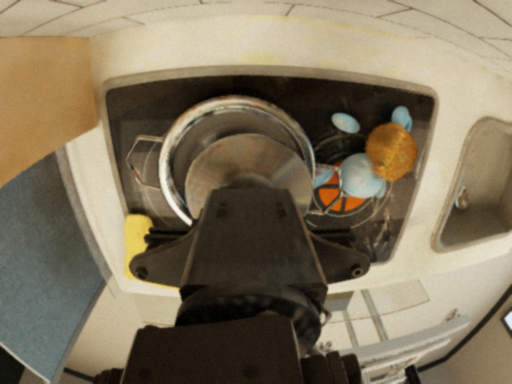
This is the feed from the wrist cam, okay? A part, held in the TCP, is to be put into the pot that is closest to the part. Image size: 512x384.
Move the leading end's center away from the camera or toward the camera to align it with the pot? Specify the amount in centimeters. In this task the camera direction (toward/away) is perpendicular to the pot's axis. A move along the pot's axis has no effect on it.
toward, 1.1 cm

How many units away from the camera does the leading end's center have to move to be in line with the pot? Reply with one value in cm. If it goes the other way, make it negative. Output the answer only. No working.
-1.1

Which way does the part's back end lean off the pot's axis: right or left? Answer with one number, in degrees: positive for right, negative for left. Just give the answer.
0
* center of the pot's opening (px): x=234, y=178
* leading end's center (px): x=248, y=196
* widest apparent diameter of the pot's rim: 137 px
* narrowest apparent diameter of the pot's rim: 124 px
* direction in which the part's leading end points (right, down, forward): [-0.03, -0.49, 0.87]
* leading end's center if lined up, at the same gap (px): x=234, y=180
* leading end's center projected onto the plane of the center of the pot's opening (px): x=248, y=193
